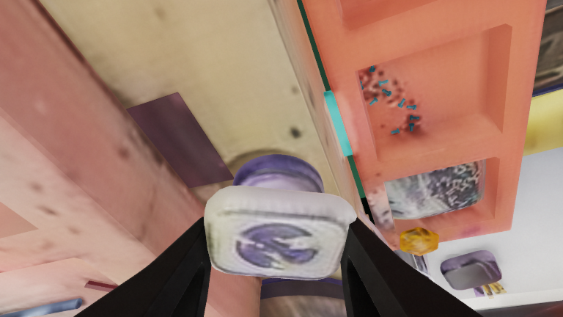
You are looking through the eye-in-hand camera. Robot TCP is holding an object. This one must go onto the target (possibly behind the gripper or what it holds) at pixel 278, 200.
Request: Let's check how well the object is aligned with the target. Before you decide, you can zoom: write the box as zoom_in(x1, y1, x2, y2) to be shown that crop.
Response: zoom_in(160, 90, 380, 310)
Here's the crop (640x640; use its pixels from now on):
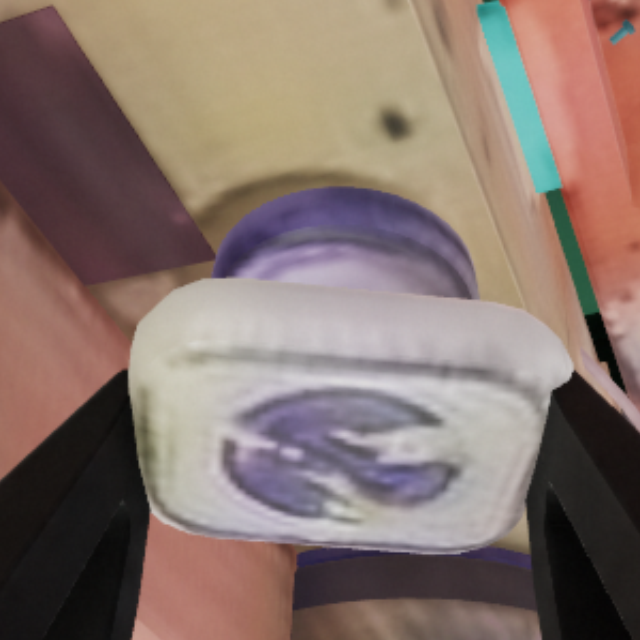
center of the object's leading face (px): [344, 388]
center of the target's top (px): [345, 321]
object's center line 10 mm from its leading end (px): [342, 462]
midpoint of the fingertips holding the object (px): [337, 400]
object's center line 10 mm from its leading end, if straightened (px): [343, 463]
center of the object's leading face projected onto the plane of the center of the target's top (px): [345, 303]

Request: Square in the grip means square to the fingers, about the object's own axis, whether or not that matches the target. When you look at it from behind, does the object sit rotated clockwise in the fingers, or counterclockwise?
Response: clockwise

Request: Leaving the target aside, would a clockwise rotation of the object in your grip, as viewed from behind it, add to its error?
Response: Yes

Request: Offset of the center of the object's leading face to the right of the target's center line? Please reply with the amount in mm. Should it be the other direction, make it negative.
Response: -0.1

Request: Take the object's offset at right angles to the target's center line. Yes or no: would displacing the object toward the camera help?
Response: No

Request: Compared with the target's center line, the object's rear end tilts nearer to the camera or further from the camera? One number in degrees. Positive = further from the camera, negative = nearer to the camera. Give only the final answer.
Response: -1

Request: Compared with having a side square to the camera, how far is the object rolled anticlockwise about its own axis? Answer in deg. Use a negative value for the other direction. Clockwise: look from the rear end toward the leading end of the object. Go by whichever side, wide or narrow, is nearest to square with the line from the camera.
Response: -6
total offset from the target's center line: 3.6 mm
